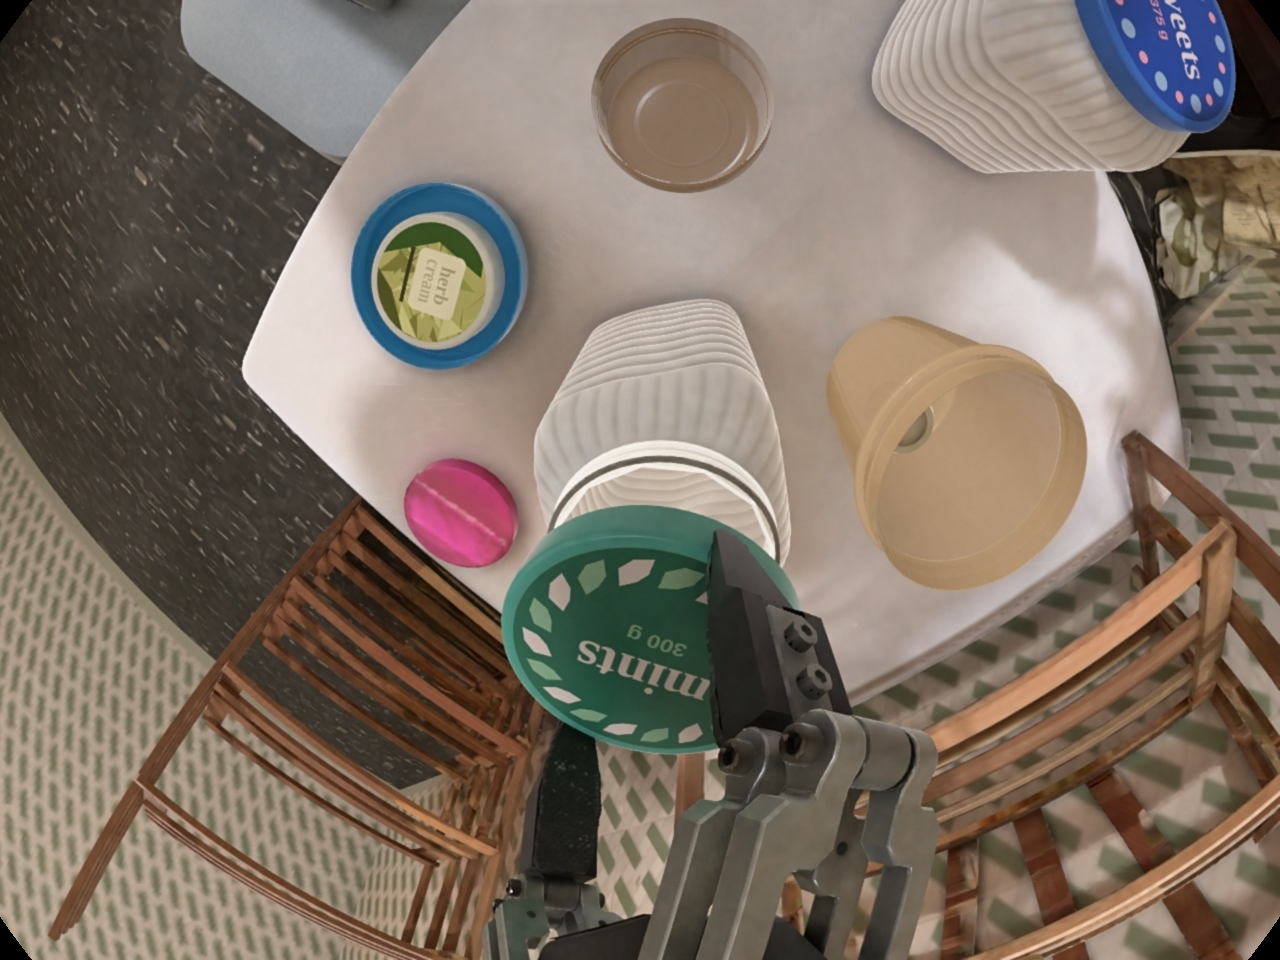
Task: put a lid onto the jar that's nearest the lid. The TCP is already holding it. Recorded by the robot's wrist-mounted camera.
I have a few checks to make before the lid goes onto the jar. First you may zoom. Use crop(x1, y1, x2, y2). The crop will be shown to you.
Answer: crop(360, 300, 800, 740)
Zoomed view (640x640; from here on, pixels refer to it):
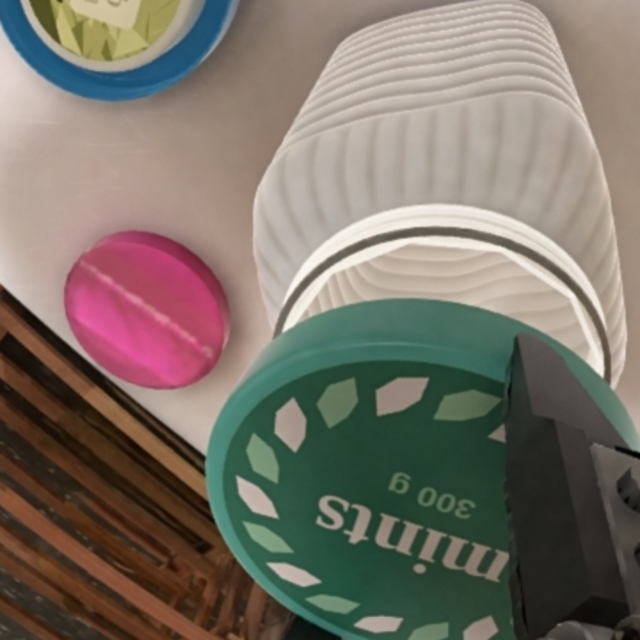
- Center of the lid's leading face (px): (427, 488)
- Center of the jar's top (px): (439, 383)
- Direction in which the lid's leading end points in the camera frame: [0.18, -0.43, 0.89]
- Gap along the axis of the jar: 40 mm
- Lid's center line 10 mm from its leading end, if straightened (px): (424, 524)
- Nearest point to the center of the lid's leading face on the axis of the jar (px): (430, 501)
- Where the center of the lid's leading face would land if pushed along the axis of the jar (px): (437, 370)
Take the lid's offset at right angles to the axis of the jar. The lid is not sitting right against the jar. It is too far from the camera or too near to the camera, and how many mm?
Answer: Too near to the camera, by 4 mm.
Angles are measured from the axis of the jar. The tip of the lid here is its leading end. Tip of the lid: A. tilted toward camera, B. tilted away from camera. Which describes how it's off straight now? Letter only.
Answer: B
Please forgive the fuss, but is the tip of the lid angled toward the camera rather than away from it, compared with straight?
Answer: No
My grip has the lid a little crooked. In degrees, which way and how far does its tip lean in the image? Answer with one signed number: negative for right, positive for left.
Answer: -6°
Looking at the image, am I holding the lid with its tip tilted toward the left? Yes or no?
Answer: No
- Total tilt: 7 deg
